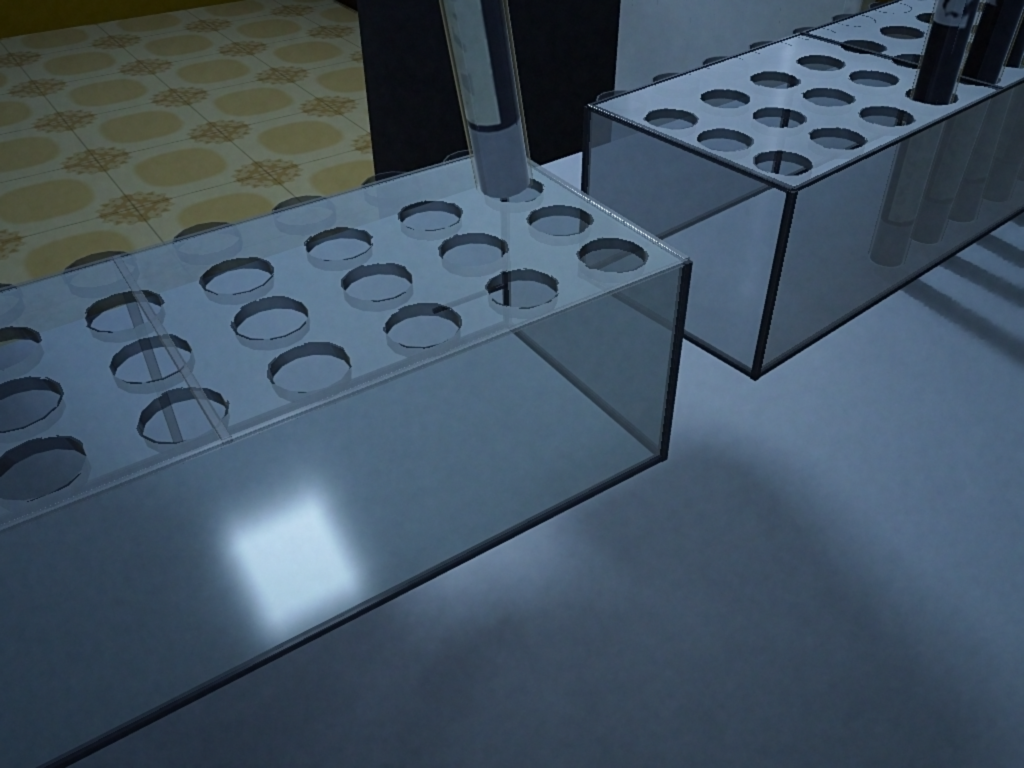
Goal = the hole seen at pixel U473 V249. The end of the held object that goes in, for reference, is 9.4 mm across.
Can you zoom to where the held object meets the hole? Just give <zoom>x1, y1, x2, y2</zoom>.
<zoom>290, 0, 740, 450</zoom>
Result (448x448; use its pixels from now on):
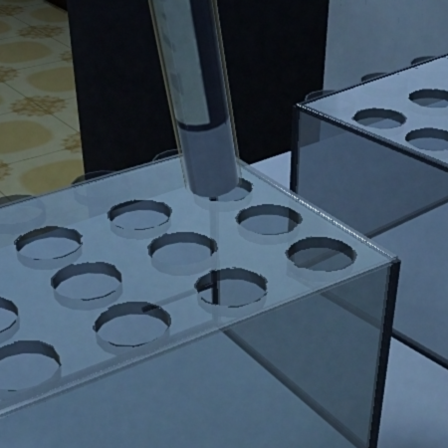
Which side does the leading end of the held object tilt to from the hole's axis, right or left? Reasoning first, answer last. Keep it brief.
Leading end at [214, 183]
20 mm back along its center line: [194, 69]
If it were straight, that would be at [213, 61]
The difference has a component of 19.0 px left
At about 6.61 px/mm, that's 19.0 / 6.61 = 2.9 mm
Its upper end leans asin(2.9 / 20) = 8° that way, so its leading end points right
=> right
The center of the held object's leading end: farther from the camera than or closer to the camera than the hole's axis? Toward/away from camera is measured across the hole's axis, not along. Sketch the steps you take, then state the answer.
Leading end at [214, 183], hole at [182, 248]
Gap along the axis ≈ 13.2 mm
Pushed straight in, it lands at [214, 253]
Its miss has a component of 5.2 px closer to the camera
Scale that way ≈ 2.82 px/mm
Offset = 5.2 / 2.82 = 1.8 mm
=> closer
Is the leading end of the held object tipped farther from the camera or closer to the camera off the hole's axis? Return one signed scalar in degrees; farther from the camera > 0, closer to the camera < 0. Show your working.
If it were straight, the held object would be seen about 65° from end-on
It's seen about 58° from end-on
Its upper end leans 65 - 58 = 7° closer to the camera, so its leading end points farther from the camera
=> 7
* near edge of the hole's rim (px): [182, 265]
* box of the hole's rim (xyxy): [150, 232, 215, 265]
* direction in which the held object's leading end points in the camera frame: [0.14, 0.70, 0.70]
